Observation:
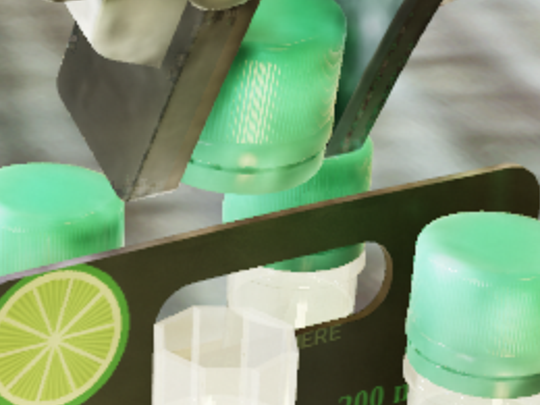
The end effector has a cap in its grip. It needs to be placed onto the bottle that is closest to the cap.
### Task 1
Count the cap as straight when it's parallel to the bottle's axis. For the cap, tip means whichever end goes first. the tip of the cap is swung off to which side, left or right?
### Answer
left
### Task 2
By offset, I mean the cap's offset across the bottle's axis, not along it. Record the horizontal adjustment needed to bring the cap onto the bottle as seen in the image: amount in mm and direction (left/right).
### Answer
0.8 mm right
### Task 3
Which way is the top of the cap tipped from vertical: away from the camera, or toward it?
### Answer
toward
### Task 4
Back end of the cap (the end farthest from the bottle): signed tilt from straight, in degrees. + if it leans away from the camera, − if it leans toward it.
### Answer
-7.8°
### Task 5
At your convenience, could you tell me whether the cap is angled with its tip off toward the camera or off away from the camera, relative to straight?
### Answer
Away
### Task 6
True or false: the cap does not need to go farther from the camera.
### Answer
True
